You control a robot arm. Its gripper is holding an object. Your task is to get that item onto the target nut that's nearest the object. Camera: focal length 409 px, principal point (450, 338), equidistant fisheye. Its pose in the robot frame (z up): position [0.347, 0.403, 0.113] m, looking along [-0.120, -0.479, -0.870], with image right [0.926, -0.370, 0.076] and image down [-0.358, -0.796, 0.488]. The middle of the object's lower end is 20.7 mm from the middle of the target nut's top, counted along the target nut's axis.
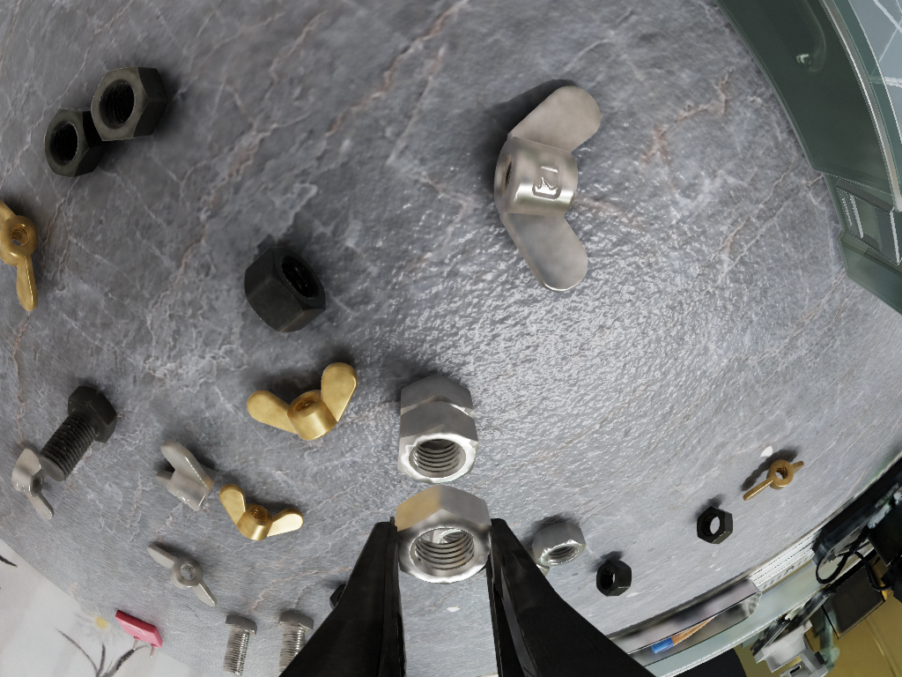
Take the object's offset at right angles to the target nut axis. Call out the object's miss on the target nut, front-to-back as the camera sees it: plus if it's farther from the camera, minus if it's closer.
+3.1 mm
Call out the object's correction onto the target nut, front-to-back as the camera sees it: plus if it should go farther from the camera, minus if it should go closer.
-3.1 mm
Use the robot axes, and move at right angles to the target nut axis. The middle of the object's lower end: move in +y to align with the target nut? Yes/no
Yes
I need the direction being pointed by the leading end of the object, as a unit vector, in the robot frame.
[-0.10, -0.24, -0.96]
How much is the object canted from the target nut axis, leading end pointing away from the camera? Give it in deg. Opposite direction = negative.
15
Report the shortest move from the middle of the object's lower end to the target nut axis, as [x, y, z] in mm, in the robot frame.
[0.9, 3.0, 0.0]
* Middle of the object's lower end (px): (442, 521)
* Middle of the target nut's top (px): (436, 459)
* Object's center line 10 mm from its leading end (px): (444, 545)
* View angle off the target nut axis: 46 deg
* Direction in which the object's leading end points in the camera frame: [-0.07, -0.24, 0.97]
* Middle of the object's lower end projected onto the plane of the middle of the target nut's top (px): (438, 466)
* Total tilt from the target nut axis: 15 deg
